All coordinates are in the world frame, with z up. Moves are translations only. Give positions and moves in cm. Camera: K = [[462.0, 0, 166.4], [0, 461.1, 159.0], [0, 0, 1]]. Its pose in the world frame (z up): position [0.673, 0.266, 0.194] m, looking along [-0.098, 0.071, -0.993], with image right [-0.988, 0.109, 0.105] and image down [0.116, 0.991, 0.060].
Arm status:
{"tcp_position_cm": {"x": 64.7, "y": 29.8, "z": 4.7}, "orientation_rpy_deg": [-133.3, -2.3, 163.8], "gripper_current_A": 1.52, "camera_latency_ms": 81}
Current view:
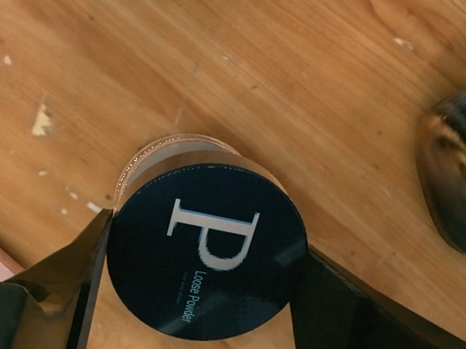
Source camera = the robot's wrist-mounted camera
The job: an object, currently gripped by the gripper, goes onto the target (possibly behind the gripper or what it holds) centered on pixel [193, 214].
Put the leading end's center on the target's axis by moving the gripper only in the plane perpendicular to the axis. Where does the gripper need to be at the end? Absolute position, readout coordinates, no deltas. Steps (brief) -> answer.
Now at {"x": 64.7, "y": 29.8, "z": 4.7}
Move by {"x": 0.0, "y": -0.5, "z": 0.0}
x: 64.7 + 0.0 = 64.7
y: 29.8 - 0.5 = 29.3
z: 4.7 + 0.0 = 4.7
Answer: {"x": 64.7, "y": 29.3, "z": 4.7}

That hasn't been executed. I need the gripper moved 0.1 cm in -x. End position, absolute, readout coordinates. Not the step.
{"x": 64.6, "y": 29.8, "z": 4.7}
